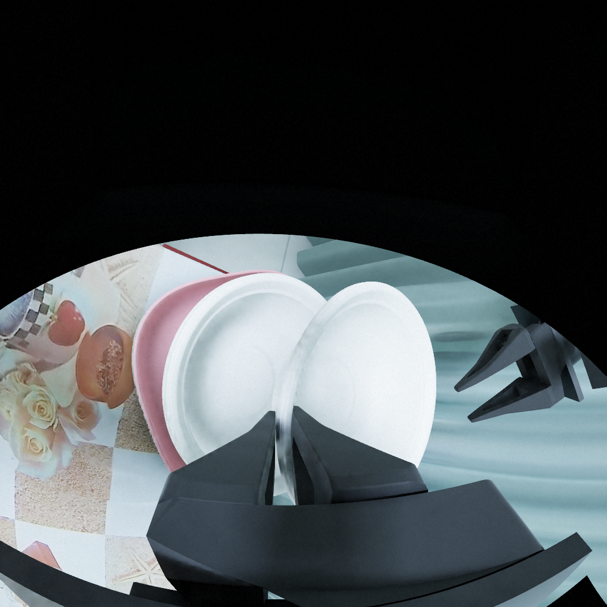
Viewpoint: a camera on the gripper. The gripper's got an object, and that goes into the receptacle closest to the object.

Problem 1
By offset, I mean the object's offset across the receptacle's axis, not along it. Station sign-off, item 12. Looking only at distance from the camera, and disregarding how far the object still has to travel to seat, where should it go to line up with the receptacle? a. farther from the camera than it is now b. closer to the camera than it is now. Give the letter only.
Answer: b

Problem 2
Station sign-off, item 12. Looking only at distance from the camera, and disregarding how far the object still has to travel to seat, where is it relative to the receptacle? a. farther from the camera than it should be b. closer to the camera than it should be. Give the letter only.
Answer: a

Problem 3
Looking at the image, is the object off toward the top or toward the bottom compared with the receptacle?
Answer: It's off toward the bottom of the image.
